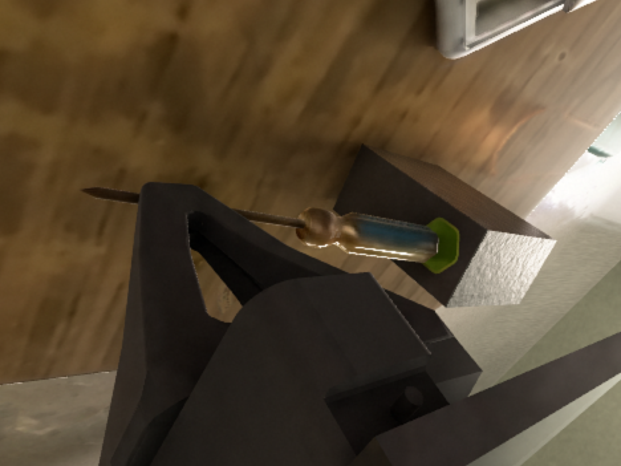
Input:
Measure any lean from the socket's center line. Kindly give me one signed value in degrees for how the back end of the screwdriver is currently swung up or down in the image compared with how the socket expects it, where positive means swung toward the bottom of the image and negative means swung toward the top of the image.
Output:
-2°
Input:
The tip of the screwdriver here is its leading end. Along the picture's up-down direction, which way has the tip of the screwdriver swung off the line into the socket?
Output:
Downward
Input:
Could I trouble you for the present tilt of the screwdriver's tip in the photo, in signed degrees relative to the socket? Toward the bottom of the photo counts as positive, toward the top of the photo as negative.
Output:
+2°
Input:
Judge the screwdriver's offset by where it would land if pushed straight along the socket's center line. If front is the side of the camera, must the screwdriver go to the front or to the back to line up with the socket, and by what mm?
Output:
To the front, 1.7 mm.
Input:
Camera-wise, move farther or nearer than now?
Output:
Nearer
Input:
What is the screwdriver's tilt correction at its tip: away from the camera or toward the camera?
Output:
The tip needs 8° away from the camera.
